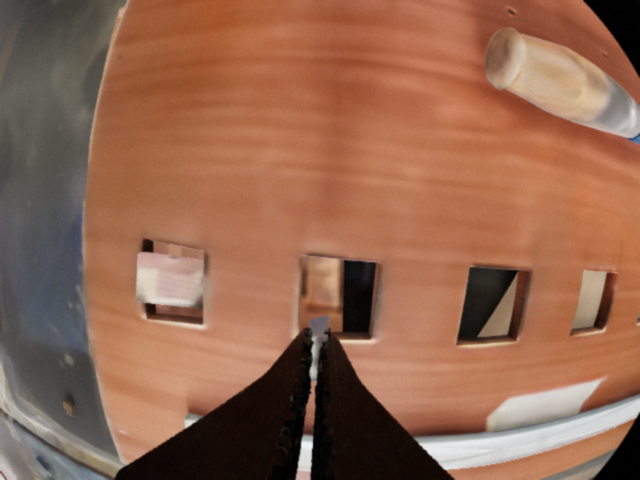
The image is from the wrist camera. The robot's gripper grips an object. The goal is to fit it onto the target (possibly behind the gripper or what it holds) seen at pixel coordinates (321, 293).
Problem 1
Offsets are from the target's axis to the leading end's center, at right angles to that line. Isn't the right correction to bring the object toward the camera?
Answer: Yes
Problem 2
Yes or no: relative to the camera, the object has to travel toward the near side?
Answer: Yes
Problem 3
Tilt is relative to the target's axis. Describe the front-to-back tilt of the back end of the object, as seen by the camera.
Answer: Leaning away from the camera
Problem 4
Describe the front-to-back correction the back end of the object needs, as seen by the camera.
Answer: Leaning toward the camera
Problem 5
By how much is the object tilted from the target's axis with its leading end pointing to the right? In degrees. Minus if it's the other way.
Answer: 0
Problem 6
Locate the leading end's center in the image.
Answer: [317, 337]
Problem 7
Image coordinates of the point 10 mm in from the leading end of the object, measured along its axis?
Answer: [315, 355]
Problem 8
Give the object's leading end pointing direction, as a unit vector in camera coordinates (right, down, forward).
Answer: [0.05, -0.28, 0.96]
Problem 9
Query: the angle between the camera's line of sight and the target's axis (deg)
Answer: 15
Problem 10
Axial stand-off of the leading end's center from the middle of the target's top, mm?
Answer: Hard to tell when looking along the axis: about 28 to 42 mm. A look from the side would help.
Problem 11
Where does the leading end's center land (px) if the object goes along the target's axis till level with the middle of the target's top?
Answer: [320, 310]
